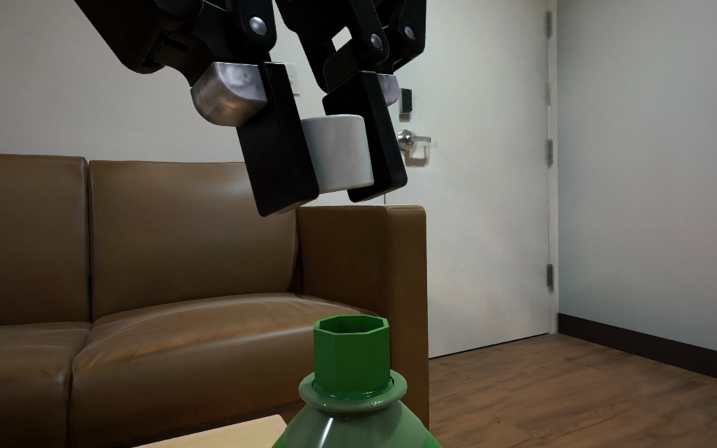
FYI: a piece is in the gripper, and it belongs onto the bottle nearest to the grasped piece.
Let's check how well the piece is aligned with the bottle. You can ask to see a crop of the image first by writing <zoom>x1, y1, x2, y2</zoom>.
<zoom>180, 110, 480, 410</zoom>
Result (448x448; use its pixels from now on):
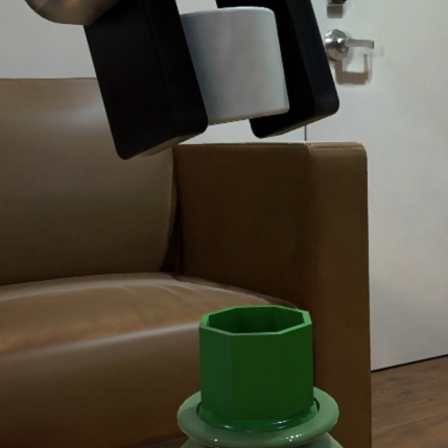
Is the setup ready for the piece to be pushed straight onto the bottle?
Not yet. Tilt the piece's tail end 8° to the right, pivoting on its bottom. Shift the piece 6.6 mm to the right and 1.6 mm away from the viewer. Then guide it straight on.
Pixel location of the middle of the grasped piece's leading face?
[217, 123]
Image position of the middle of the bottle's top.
[255, 319]
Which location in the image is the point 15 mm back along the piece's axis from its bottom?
[205, 50]
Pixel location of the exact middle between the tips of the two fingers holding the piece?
[235, 135]
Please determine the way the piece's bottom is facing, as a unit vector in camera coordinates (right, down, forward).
[0.16, 0.98, 0.07]
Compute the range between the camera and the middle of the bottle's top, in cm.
14.5 cm
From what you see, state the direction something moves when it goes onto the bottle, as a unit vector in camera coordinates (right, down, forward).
[0.03, 1.00, 0.05]
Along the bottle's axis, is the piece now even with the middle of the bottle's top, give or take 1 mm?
no
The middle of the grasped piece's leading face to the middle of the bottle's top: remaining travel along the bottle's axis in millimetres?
41.0 mm
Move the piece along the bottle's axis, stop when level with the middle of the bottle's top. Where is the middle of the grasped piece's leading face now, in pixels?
[223, 322]
